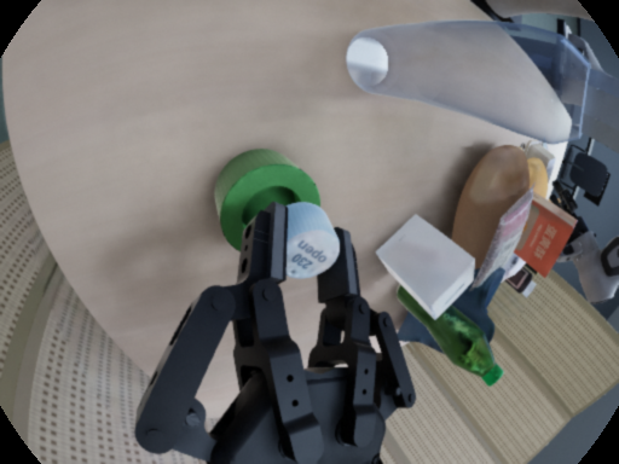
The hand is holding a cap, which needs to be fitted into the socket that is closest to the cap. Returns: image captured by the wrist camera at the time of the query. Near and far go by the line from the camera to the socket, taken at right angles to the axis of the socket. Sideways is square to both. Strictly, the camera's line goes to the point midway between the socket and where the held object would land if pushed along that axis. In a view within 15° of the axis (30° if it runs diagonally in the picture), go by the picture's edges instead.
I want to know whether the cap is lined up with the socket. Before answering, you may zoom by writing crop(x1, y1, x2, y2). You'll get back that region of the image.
crop(230, 130, 370, 270)
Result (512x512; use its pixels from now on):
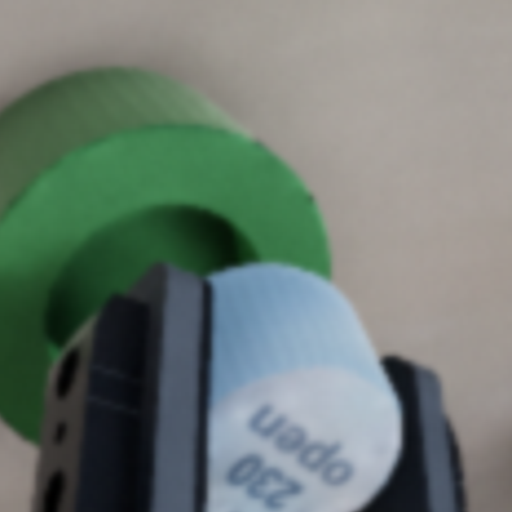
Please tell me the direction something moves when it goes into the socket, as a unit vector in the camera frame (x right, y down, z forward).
[-0.41, -0.52, 0.74]
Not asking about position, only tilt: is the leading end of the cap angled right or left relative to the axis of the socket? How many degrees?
Right, 10°
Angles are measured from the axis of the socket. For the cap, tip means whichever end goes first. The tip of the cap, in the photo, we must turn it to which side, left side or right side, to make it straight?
left
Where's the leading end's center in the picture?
(248, 360)
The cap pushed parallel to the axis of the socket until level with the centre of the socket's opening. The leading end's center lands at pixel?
(199, 293)
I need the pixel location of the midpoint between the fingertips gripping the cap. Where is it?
(270, 384)
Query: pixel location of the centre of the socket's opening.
(158, 312)
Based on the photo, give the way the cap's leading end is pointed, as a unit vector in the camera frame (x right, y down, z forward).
[-0.27, -0.61, 0.74]
